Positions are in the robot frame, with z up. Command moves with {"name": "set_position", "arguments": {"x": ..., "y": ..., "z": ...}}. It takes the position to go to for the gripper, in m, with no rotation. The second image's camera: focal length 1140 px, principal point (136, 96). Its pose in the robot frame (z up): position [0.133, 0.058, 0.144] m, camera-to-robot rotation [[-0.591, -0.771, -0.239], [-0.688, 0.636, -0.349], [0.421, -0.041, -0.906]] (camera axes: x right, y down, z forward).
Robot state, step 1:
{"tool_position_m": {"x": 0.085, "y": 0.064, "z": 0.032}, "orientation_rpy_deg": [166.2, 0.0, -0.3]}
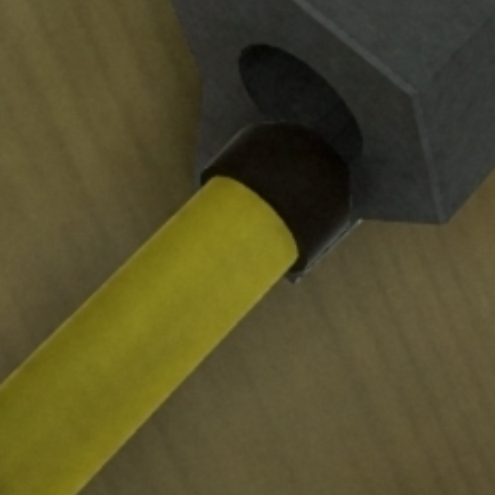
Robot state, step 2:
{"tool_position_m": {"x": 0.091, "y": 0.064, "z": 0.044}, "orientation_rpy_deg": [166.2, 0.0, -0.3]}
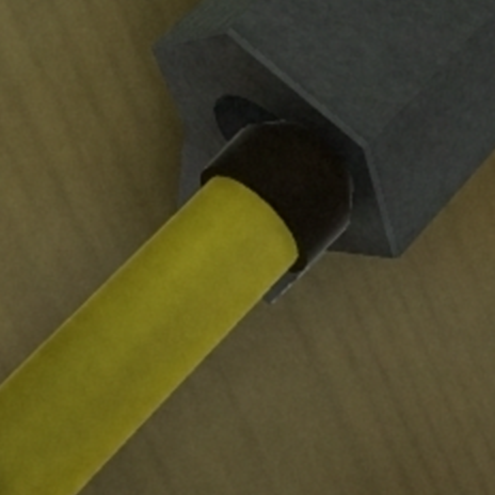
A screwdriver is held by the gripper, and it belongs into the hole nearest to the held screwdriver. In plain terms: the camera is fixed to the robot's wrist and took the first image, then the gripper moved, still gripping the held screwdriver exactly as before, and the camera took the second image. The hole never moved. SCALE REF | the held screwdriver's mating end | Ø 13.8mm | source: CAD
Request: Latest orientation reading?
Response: [166.2, 0.0, -0.3]
